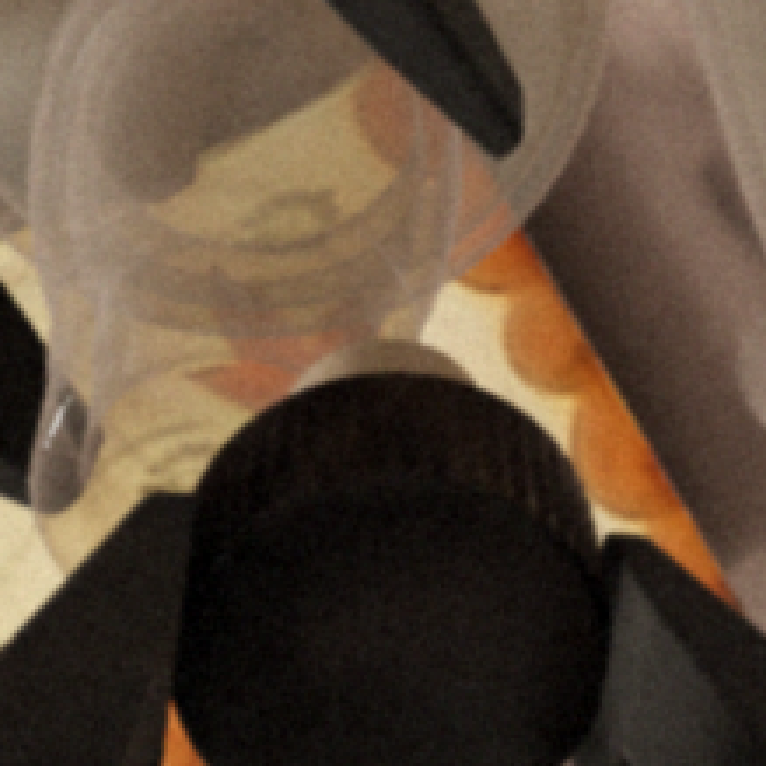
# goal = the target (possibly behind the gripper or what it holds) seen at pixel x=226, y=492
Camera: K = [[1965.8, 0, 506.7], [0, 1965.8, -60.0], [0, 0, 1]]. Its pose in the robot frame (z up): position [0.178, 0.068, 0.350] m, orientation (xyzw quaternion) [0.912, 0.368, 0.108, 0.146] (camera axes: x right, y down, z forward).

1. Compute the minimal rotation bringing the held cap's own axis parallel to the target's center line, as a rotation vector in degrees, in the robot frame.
[0, 1, 0]

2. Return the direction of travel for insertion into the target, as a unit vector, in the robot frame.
[0.00, 0.00, -1.00]

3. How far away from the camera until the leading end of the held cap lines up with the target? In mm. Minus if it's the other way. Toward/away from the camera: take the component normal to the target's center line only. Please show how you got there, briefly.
Leading end at [384, 420], target at [226, 492]
Gap along the axis ≈ 3.2 mm
Pushed straight in, it lands at [383, 397]
Its miss has a component of 93.0 px closer to the camera
Scale that way ≈ 11.05 px/mm
Offset = 93.0 / 11.05 = 8.4 mm
=> +8.4

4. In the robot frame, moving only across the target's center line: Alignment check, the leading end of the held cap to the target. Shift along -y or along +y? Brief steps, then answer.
Move right ≈ -12.0 mm, along [0.74, 0.67, 0.00]
Move farther from the camera ≈ 8.4 mm, along [0.67, -0.74, 0.00]
y: -12.0 × 0.67 + 8.4 × -0.74 = -14.3 mm
=> -y

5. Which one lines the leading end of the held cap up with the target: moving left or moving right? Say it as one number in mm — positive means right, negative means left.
-12.0
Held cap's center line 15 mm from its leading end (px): [388, 546]
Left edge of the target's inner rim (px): [74, 494]
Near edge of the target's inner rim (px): [225, 363]
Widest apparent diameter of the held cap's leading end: 205 px
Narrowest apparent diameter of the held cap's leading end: 174 px
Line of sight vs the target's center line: 36 degrees
